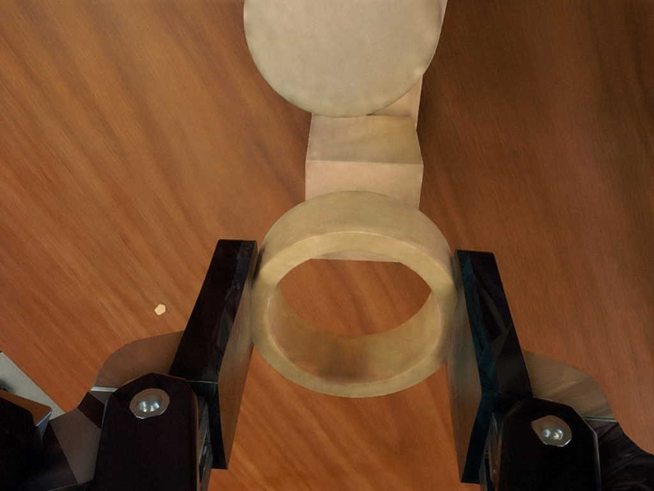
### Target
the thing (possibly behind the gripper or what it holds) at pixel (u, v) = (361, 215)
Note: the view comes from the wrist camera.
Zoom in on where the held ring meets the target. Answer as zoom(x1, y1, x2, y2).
zoom(170, 100, 510, 440)
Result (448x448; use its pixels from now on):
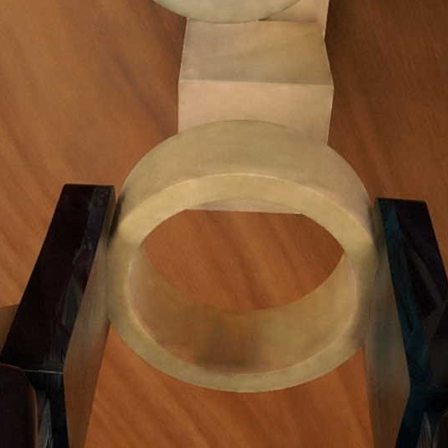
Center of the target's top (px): (252, 152)
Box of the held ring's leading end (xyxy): [116, 117, 373, 325]
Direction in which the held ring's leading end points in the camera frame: [0.06, -0.56, 0.83]

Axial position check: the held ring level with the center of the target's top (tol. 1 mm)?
No
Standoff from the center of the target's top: 28.8 mm
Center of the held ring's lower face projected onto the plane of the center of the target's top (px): (243, 137)

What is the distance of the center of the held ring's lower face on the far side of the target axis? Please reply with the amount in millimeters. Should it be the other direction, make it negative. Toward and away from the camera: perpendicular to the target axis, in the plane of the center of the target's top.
-3.1

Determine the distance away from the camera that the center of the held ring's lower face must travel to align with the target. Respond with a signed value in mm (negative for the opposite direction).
3.1

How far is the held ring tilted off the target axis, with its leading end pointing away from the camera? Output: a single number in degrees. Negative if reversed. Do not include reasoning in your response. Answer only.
0

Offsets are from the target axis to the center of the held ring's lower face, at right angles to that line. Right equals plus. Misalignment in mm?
-1.6 mm

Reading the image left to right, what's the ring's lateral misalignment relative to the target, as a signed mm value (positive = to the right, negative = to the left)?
-1.6 mm

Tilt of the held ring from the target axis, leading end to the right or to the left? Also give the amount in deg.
Right, 1°

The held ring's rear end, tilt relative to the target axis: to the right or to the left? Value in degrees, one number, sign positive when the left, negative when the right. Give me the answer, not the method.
1
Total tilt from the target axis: 1°
